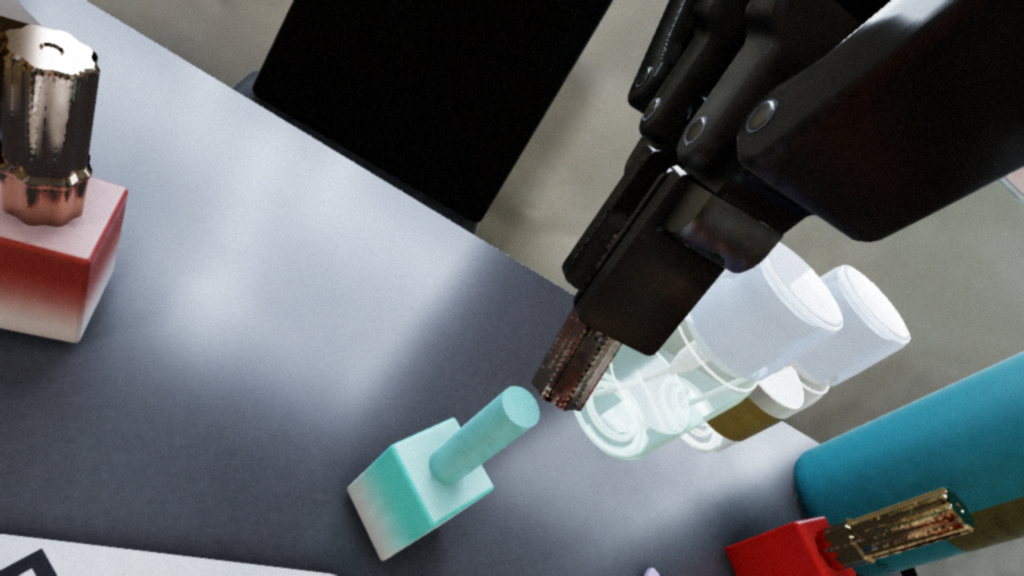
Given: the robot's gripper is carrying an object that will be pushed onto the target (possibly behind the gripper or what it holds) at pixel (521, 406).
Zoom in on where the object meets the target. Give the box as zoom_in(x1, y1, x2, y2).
zoom_in(460, 280, 660, 480)
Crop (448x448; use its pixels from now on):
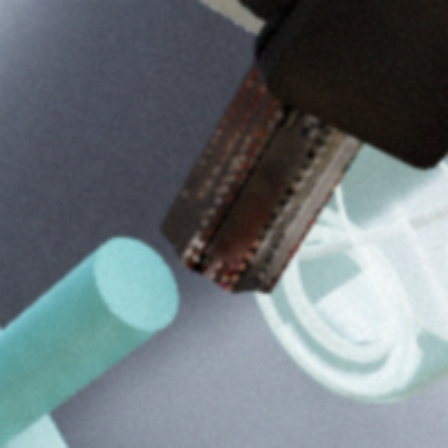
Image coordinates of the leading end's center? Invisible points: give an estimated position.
(219, 249)
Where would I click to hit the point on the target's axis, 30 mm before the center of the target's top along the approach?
(302, 151)
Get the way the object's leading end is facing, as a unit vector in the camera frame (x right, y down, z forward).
[-0.42, 0.83, 0.37]
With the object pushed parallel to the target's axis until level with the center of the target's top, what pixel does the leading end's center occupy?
(178, 281)
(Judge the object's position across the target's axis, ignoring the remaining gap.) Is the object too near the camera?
No
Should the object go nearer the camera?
Yes
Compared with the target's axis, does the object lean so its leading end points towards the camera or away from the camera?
Towards
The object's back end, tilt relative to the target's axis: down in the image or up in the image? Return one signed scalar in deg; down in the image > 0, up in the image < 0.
-18
